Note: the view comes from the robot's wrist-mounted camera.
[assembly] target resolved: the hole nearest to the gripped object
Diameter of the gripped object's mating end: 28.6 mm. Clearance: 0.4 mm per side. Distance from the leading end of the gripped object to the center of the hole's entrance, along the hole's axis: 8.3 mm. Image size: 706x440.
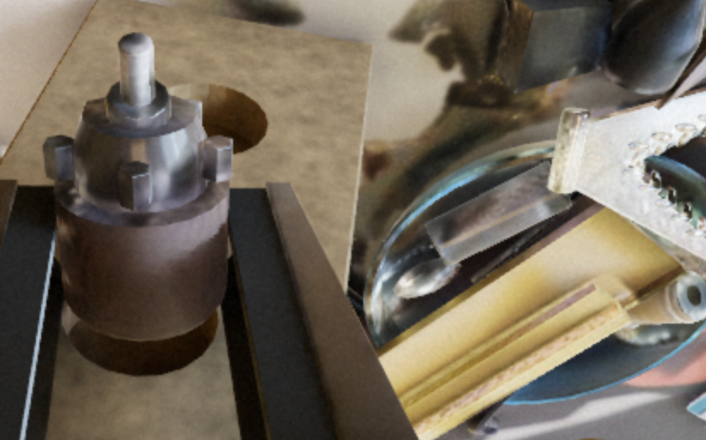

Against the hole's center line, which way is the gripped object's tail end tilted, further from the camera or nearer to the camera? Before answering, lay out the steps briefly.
If it were straight, the gripped object would be seen about 43° from end-on
It's seen about 55° from end-on
Its tail end leans 55 - 43 = 12° further from the camera, so its leading end points nearer to the camera
Final answer: further

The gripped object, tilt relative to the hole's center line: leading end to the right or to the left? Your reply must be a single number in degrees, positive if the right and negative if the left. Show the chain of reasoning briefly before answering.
Leading end at x=145, y=296
30 mm back along its center line: x=140, y=144
If it were straight, that would be at x=155, y=165
The difference has a component of 17.3 px to the left
At about 6.36 px/mm, that's 17.3 / 6.36 = 2.7 mm
Its tail end leans asin(2.7 / 30) = 5° that way, so its leading end points to the right
Final answer: 5

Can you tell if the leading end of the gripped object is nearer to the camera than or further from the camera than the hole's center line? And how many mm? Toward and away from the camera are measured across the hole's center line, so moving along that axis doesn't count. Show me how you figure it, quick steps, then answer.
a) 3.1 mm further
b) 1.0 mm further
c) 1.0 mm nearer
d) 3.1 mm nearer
Leading end at x=145, y=296, hole at x=140, y=313
Gap along the axis ≈ 8.3 mm
Pushed straight in, it lands at x=143, y=326
Its miss has a component of 12.4 px nearer to the camera
Scale that way ≈ 4.02 px/mm
Offset = 12.4 / 4.02 = 3.1 mm
Final answer: d

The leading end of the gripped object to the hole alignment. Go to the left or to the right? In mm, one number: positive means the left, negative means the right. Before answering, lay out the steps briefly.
Leading end at x=145, y=296, hole at x=140, y=313
Gap along the axis ≈ 8.3 mm
Pushed straight in, it lands at x=143, y=326
Its miss has a component of 3.6 px to the right
Scale that way ≈ 5.33 px/mm
Offset = 3.6 / 5.33 = 0.7 mm
Final answer: 0.7
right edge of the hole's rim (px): x=218, y=319
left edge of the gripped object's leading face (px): x=68, y=296
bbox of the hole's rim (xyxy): [62, 258, 218, 375]
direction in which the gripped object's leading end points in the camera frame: [0.00, 0.83, 0.56]
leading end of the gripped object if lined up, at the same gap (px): x=142, y=283
